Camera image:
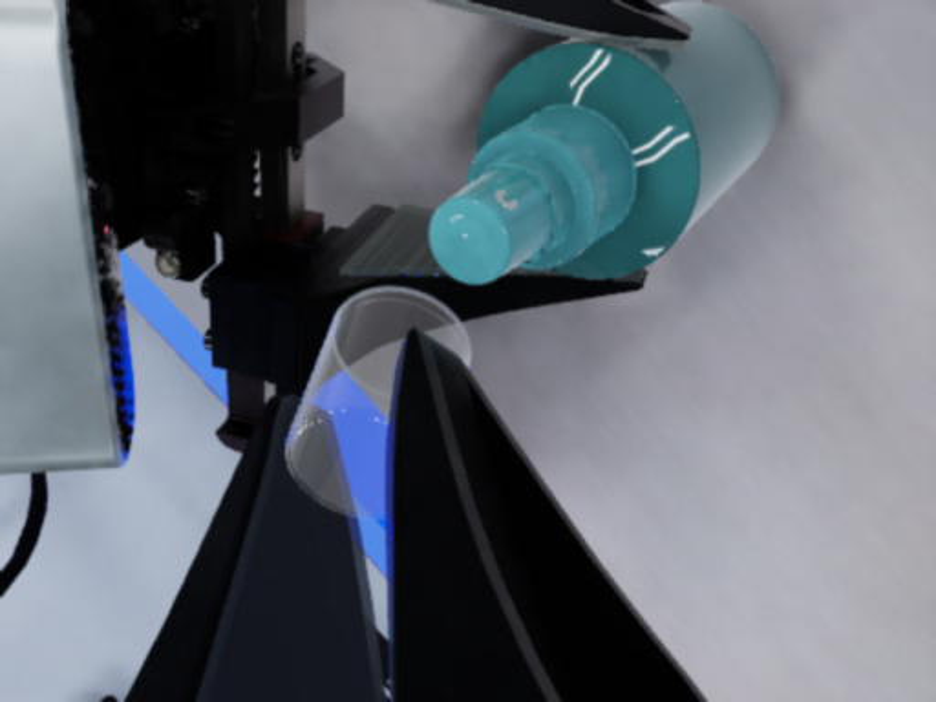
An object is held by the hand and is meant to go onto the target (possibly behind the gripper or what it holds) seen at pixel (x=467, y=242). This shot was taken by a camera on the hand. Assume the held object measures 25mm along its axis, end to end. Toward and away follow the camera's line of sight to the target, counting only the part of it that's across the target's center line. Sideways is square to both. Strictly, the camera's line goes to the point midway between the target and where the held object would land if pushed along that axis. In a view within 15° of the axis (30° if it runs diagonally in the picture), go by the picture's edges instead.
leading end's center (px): (400, 345)
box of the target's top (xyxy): [427, 197, 509, 286]
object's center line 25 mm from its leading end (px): (358, 468)
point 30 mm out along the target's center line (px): (361, 315)
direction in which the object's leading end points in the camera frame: [0.16, -0.62, 0.77]
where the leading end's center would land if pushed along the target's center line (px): (467, 293)
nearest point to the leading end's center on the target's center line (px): (398, 289)
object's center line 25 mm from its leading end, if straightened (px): (295, 426)
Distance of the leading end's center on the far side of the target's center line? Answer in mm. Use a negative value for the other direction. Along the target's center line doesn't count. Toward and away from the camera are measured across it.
+5.7
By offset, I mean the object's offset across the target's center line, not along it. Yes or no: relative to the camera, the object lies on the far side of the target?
Yes
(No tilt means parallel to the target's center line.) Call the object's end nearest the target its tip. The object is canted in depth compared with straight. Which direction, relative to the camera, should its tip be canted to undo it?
Toward the camera
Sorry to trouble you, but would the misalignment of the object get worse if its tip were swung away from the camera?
Yes
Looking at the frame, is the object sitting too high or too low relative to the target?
Too low
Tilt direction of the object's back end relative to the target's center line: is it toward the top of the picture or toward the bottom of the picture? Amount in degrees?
down, 21°
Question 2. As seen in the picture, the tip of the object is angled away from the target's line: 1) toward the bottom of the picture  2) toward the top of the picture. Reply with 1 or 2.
2
